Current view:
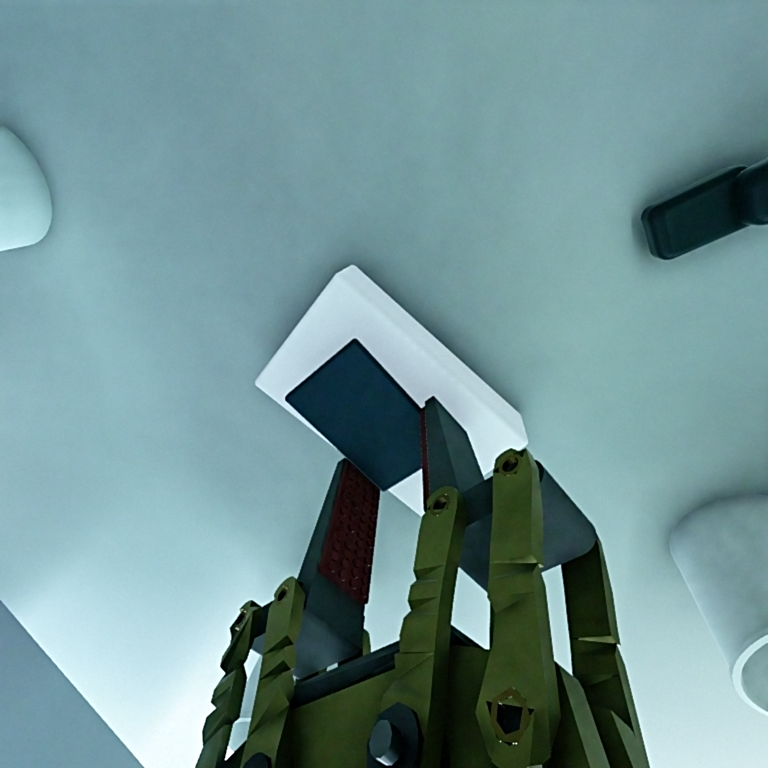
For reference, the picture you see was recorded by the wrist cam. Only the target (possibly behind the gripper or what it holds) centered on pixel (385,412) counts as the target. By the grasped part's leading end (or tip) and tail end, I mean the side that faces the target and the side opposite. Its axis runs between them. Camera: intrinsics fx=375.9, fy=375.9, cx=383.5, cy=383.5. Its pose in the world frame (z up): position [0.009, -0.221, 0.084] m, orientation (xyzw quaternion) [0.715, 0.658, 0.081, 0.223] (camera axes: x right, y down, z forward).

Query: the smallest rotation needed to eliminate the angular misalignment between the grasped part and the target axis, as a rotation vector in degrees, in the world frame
[5, -1, 0]
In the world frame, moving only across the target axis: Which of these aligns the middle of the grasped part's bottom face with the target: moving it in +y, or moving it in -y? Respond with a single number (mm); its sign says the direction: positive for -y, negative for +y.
-5.0
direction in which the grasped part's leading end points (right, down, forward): [0.08, -0.44, 0.89]
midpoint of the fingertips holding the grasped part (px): (399, 450)
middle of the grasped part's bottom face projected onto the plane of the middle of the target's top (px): (374, 410)
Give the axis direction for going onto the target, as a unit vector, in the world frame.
[0.00, 0.00, -1.00]
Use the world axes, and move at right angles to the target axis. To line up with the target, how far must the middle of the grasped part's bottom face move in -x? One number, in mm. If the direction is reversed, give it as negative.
-1.1
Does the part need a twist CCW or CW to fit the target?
It needs a 9° twist CCW.
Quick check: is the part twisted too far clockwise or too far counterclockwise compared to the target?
clockwise
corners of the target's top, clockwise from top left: (336, 272), (530, 443), (423, 519), (252, 384)
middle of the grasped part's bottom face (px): (371, 418)
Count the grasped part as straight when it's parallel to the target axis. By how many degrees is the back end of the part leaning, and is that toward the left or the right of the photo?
6°, toward the right.
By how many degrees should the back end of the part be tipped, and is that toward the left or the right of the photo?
6°, toward the left.
